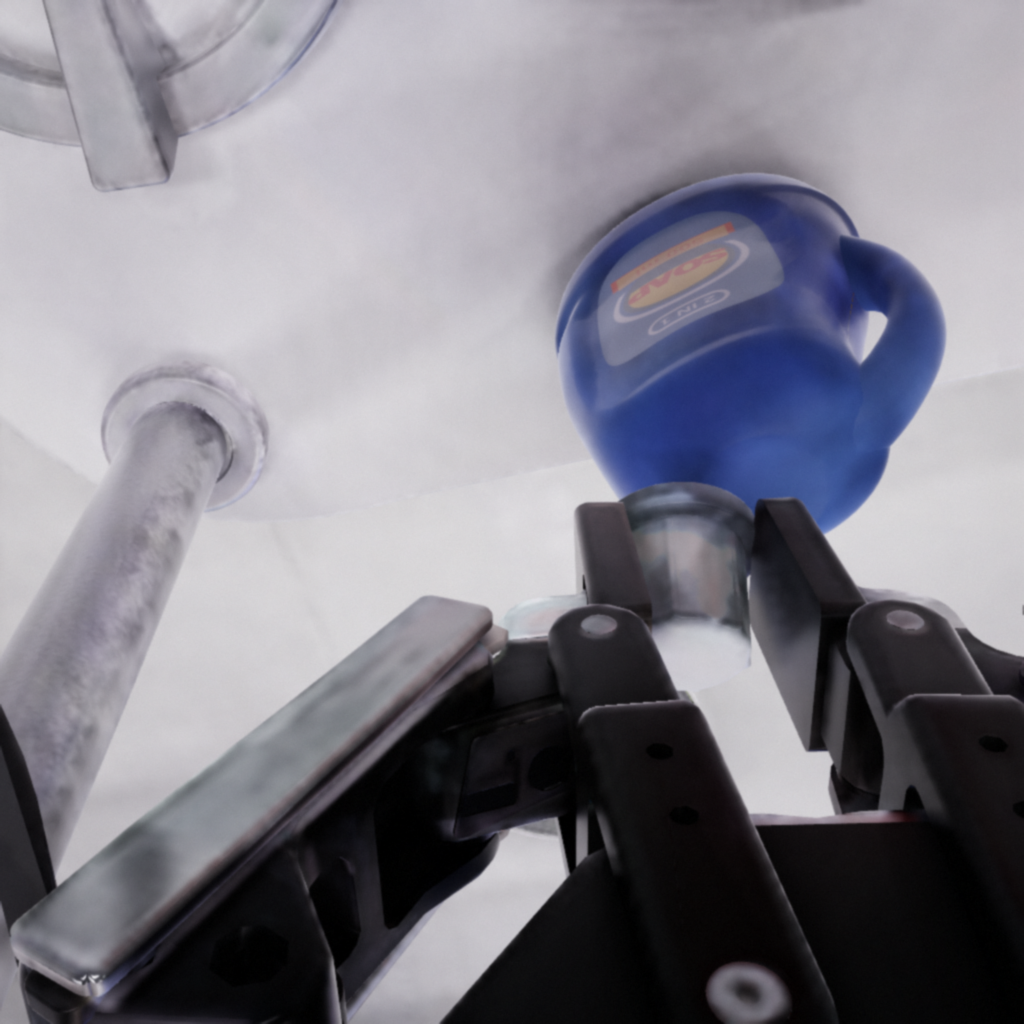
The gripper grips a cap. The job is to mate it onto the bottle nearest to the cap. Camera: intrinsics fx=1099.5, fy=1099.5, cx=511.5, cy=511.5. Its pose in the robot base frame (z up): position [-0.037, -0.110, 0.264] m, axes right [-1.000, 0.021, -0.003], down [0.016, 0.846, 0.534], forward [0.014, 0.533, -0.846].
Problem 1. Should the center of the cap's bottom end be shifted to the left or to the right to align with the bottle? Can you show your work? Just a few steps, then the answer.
Leading end at (676, 535), bottle at (766, 493)
Gap along the axis ≈ 12.9 mm
Pushed straight on, it lands at (667, 494)
Its miss has a component of 95.6 px to the left
Scale that way ≈ 5.9 px/mm
Offset = 95.6 / 5.9 = 16.2 mm
Answer: Right

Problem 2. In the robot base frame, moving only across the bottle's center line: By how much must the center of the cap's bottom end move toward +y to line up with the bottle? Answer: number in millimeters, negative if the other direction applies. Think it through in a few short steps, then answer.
Move to the right ≈ 16.2 mm, along [-0.95, -0.31, 0.00]
Move further from the camera ≈ 5.5 mm, along [-0.31, 0.95, 0.00]
y: 16.2 × -0.31 + 5.5 × 0.95 = 0.2 mm
Answer: +0.2

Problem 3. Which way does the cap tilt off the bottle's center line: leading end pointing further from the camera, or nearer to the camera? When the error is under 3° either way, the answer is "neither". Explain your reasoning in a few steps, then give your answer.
If it were straight, the cap would be seen about 34° from end-on
It's seen about 49° from end-on
Its back end leans 49 - 34 = 15° further from the camera, so its leading end points nearer to the camera
Answer: Nearer

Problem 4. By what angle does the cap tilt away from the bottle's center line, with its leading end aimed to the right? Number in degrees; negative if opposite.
+7

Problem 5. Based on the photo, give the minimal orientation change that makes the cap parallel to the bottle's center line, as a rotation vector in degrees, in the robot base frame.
[15, -2, 0]

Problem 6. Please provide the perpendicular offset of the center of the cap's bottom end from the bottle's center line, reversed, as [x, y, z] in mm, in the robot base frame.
[-17.1, 0.2, 0.0]

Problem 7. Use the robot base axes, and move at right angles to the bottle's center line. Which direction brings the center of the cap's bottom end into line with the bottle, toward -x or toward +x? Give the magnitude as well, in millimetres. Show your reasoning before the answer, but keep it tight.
Move to the right ≈ 16.2 mm, along [-0.95, -0.31, 0.00]
Move further from the camera ≈ 5.5 mm, along [-0.31, 0.95, 0.00]
x: 16.2 × -0.95 + 5.5 × -0.31 = -17.1 mm
Answer: -x, 17.1 mm

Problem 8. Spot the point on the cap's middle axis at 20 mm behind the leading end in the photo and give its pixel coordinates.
(684, 635)

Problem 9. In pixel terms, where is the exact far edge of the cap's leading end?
(695, 583)

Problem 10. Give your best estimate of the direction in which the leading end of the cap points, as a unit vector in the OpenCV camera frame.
[0.04, -0.74, 0.67]

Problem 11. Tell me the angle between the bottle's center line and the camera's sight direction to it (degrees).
34°

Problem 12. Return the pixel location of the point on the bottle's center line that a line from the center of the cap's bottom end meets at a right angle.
(781, 534)
